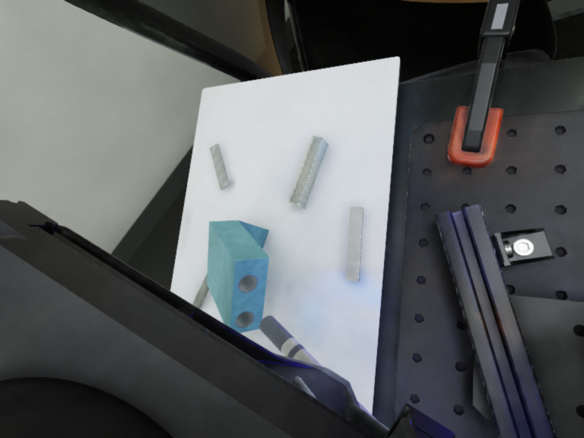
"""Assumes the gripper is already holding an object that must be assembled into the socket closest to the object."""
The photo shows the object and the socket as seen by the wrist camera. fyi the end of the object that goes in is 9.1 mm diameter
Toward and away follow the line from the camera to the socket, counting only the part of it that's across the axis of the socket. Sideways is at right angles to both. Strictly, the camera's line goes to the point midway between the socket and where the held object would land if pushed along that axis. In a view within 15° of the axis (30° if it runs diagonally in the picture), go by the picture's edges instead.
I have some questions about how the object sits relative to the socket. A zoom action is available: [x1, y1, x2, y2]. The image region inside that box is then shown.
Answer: [190, 250, 320, 380]
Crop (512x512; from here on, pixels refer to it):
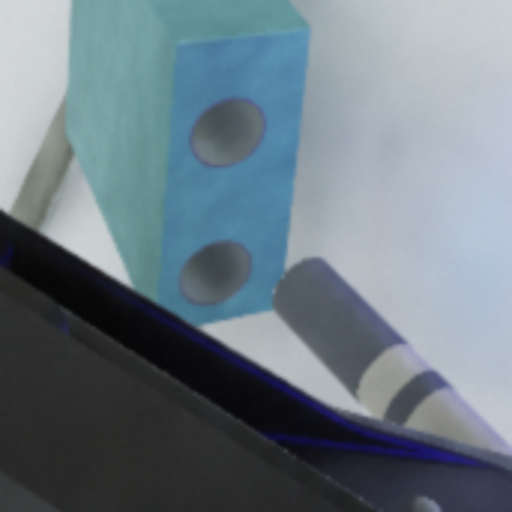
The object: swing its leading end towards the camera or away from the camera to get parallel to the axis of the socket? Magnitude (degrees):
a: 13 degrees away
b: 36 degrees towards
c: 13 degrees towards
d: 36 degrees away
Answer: a
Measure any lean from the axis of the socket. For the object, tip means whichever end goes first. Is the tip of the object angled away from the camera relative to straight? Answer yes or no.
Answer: no
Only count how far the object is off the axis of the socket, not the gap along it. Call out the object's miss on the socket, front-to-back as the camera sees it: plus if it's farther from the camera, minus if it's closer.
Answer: +2 mm
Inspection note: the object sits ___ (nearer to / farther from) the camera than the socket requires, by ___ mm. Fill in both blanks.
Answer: Farther from, 2 mm
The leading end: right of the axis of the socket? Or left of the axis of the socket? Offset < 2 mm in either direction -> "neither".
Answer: Left
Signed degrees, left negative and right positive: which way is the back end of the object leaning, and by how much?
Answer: +10°
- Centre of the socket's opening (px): [228, 132]
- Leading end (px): [297, 283]
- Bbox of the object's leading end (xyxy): [269, 254, 325, 313]
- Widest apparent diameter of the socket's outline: 76 px
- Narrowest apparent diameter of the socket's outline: 59 px
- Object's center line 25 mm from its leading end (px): [422, 413]
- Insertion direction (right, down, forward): [-0.44, -0.35, 0.83]
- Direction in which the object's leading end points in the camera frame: [-0.64, -0.41, 0.65]
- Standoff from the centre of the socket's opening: 33 mm
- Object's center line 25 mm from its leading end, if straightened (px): [378, 416]
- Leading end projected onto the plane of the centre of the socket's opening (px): [217, 152]
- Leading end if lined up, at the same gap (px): [310, 261]
